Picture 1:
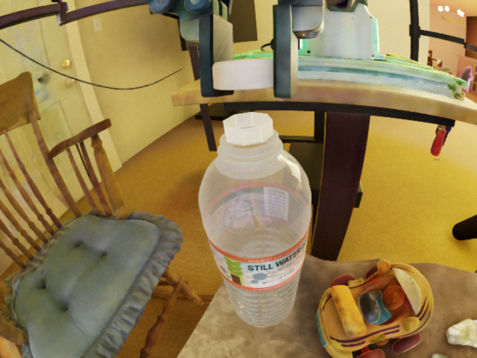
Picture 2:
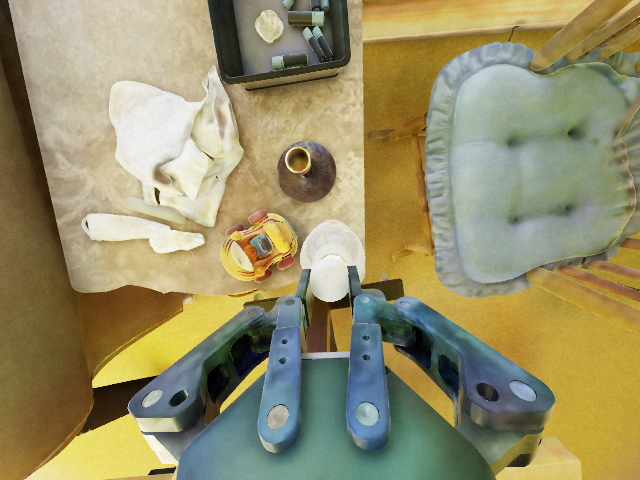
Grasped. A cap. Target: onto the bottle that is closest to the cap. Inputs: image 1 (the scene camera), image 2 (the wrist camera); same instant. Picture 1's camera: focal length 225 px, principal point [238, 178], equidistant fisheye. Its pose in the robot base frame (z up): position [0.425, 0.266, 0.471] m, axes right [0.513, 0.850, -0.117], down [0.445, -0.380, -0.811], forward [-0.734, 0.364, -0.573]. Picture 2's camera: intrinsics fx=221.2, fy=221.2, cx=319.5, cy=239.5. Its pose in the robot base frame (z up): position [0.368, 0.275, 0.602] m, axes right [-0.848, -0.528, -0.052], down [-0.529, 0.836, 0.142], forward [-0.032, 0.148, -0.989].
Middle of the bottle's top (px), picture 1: [247, 120]
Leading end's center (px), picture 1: [247, 85]
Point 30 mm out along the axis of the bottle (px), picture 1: [239, 53]
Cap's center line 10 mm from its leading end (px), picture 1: [245, 62]
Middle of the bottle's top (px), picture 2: [332, 270]
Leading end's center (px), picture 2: [330, 277]
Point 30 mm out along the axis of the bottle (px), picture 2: [332, 283]
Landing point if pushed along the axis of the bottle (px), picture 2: [330, 270]
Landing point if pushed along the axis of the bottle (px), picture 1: [250, 120]

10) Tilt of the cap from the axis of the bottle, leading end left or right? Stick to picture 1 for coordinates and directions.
Left

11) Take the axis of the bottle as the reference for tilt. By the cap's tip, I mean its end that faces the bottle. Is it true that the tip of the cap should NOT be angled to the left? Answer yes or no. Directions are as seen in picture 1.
yes

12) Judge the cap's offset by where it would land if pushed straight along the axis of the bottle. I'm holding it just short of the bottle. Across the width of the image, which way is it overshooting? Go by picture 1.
To the right.

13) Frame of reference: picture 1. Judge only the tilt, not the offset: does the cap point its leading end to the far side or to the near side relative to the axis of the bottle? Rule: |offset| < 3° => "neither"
Near side

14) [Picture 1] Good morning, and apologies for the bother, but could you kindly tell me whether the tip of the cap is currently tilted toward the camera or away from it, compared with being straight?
Toward
